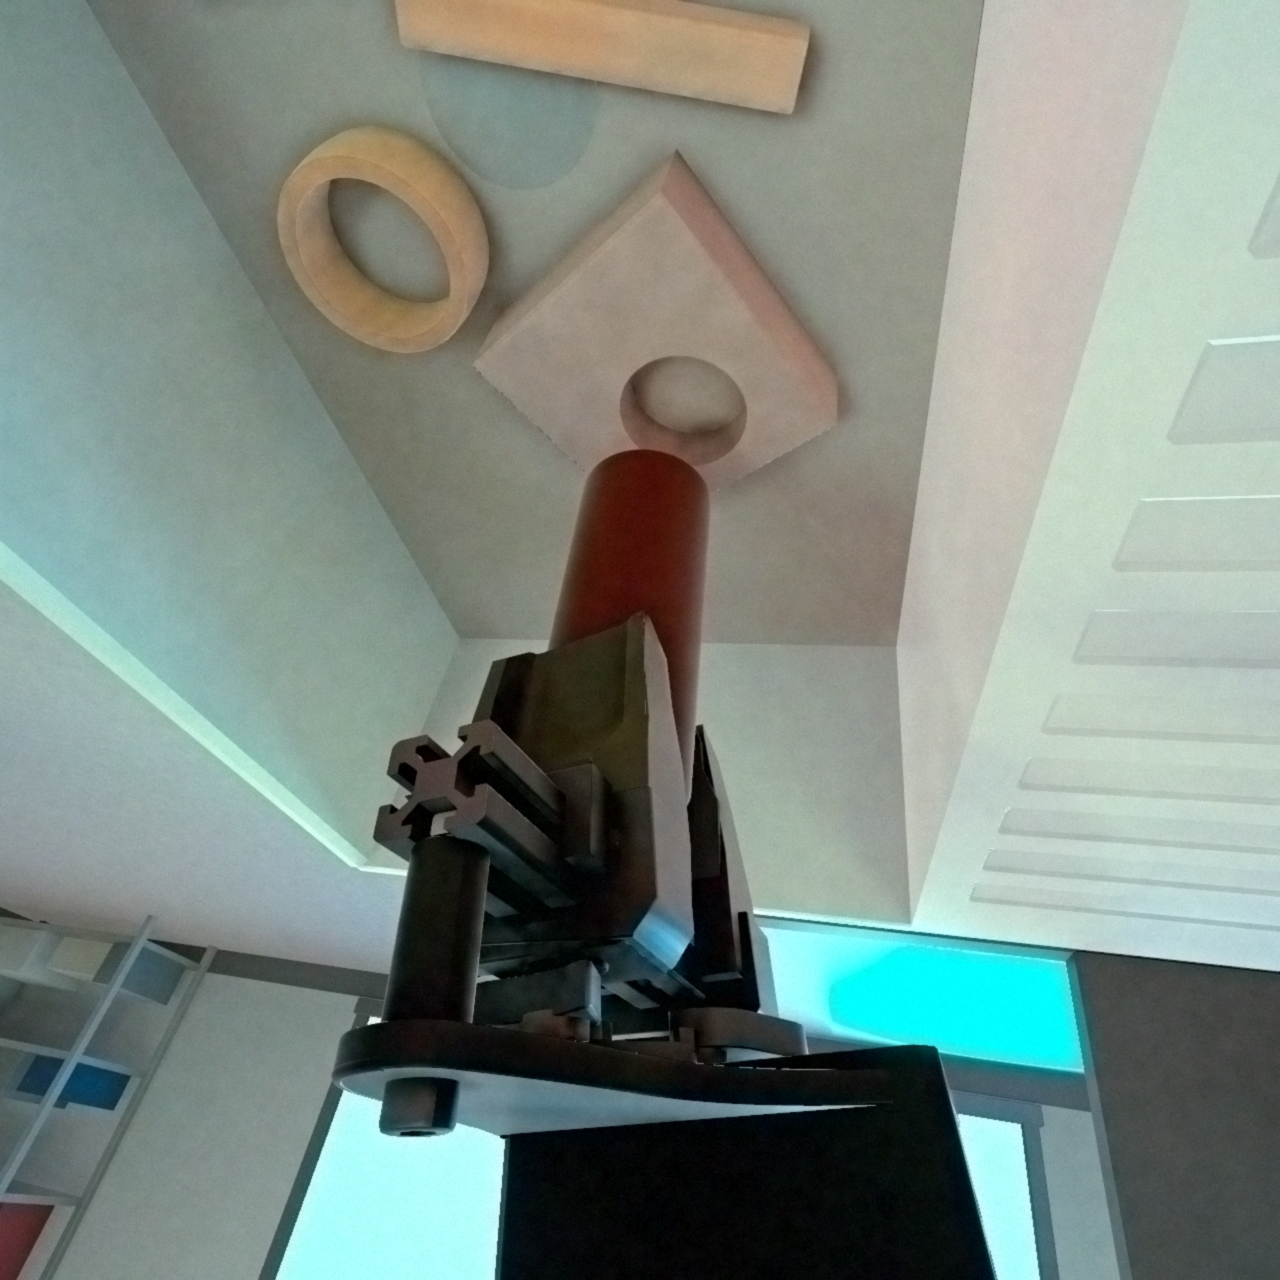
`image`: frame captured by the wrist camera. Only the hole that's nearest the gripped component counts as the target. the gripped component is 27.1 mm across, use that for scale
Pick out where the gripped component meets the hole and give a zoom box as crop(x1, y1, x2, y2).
crop(450, 250, 840, 640)
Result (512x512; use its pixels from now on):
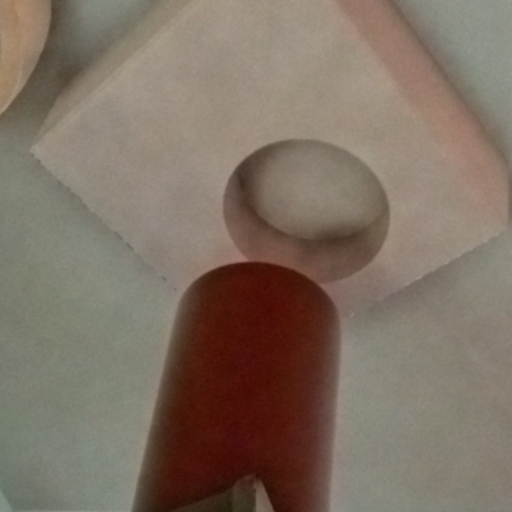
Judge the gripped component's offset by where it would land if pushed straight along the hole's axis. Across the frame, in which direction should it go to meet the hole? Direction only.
right
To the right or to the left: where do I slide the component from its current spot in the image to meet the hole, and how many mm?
To the right, 3.3 mm
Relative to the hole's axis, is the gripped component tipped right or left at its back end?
right
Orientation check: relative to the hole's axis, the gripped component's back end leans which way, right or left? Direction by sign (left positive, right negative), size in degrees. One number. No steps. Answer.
-4
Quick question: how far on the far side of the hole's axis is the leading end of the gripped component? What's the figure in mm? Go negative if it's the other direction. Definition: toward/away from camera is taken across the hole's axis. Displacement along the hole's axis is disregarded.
+6.7
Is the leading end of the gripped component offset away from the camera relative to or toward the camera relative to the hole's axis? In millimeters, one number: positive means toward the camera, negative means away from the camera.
-6.7
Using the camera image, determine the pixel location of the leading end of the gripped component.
(258, 327)
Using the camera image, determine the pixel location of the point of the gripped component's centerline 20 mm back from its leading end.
(245, 419)
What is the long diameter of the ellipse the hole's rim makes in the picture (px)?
168 px
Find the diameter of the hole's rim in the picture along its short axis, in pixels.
143 px
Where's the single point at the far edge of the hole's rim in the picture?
(289, 281)
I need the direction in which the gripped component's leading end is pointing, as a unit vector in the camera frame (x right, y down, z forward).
[0.11, -0.80, 0.59]
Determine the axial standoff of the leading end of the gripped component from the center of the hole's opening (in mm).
22.1 mm
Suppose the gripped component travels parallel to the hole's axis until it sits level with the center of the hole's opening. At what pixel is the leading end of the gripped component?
(279, 243)
